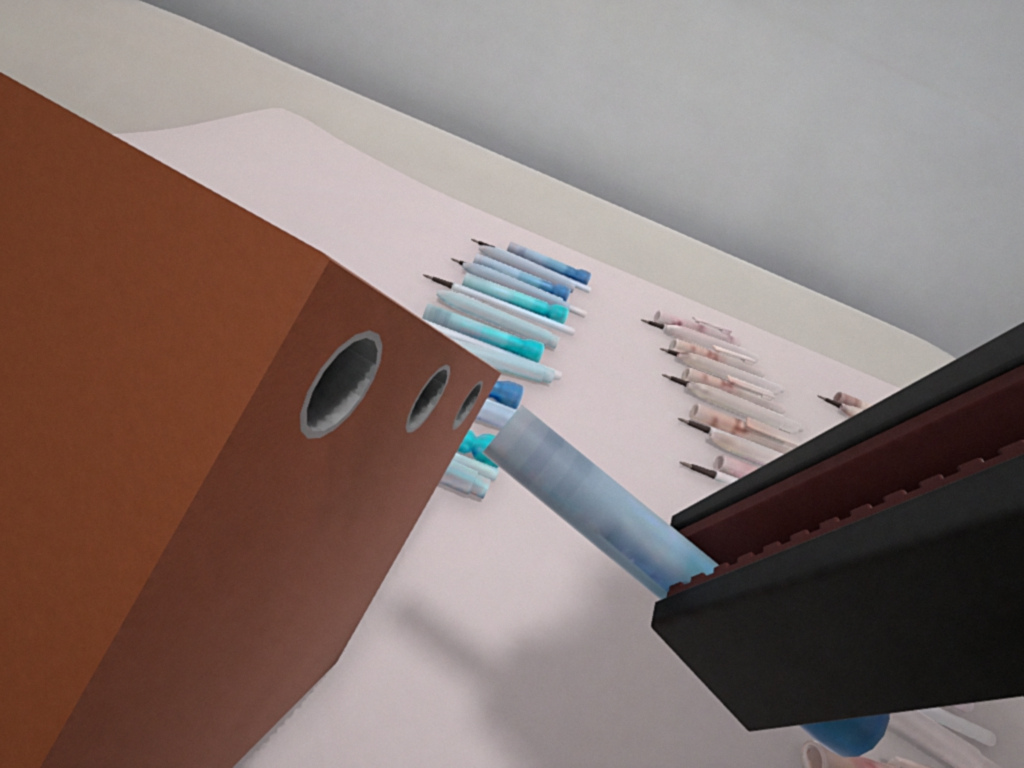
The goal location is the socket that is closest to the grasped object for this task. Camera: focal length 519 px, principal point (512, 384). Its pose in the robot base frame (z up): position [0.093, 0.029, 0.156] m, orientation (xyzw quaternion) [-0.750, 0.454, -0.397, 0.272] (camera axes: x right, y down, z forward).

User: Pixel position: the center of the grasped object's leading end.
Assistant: (502, 428)

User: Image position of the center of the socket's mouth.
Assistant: (428, 398)

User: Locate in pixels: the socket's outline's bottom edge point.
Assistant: (411, 428)

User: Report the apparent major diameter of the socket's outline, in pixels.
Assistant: 67

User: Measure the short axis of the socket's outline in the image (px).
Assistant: 18

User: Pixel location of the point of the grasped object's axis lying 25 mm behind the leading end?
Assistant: (617, 523)

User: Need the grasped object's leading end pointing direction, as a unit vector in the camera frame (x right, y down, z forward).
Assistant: [-0.77, -0.63, 0.04]

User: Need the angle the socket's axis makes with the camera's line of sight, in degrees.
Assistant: 75

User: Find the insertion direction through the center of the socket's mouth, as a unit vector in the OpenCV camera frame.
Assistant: [-0.86, -0.49, 0.14]

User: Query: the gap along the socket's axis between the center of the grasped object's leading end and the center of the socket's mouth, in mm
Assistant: 14

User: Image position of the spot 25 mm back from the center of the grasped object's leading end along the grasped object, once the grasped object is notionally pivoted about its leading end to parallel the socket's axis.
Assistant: (634, 505)

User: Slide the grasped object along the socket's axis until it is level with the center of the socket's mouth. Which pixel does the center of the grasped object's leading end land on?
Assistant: (432, 387)

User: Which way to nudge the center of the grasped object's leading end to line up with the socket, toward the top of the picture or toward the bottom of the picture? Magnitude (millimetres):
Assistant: 2 mm down

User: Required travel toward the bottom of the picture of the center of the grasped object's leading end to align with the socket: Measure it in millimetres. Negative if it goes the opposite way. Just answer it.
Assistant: 2

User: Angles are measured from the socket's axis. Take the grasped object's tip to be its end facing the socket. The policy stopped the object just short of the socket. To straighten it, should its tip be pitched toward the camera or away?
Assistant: Its tip should be pitched away from the camera.

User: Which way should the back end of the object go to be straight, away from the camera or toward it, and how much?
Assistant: Toward the camera, 7 degrees.

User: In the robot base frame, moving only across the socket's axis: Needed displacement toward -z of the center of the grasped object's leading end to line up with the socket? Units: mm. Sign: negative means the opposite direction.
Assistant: 3

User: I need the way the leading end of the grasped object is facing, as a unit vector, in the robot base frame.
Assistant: [0.12, 0.97, 0.19]

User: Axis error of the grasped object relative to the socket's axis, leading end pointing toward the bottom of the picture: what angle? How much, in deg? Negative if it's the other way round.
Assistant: -9

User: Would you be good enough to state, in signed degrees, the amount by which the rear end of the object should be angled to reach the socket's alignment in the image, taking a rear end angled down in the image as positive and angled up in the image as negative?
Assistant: -9°

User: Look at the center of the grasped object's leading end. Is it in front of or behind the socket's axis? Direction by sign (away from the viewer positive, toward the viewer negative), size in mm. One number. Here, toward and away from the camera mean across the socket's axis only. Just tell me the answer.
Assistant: -2

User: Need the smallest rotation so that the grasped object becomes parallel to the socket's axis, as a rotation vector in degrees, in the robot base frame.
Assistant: [-11, 1, 0]

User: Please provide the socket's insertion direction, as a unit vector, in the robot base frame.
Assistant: [0.11, 0.99, 0.00]
